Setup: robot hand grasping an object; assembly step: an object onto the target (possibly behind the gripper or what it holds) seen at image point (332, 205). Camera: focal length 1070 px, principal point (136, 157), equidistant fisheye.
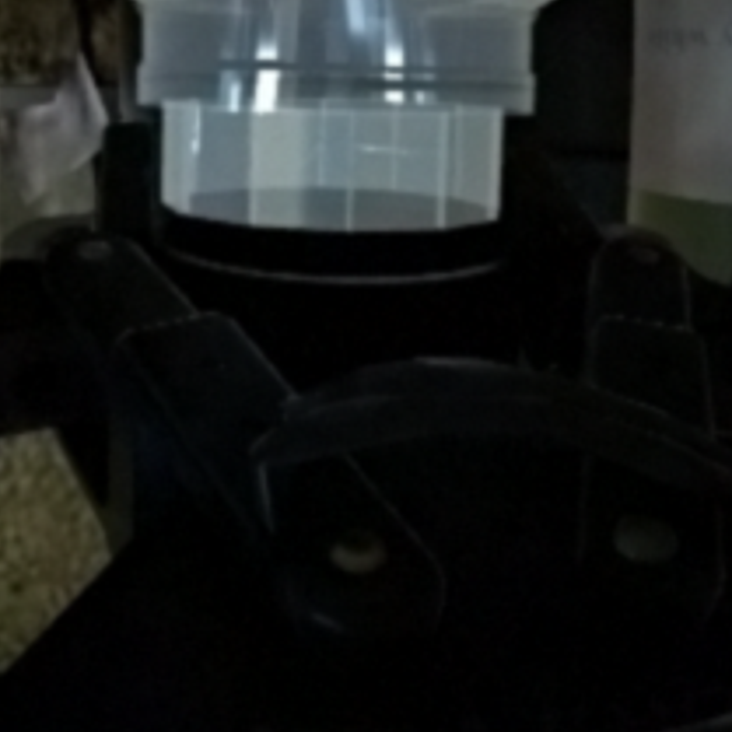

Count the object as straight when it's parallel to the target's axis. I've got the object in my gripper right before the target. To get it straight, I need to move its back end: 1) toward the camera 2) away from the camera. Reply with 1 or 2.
1
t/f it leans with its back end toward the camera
false
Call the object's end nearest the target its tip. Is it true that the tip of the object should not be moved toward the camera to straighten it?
Yes
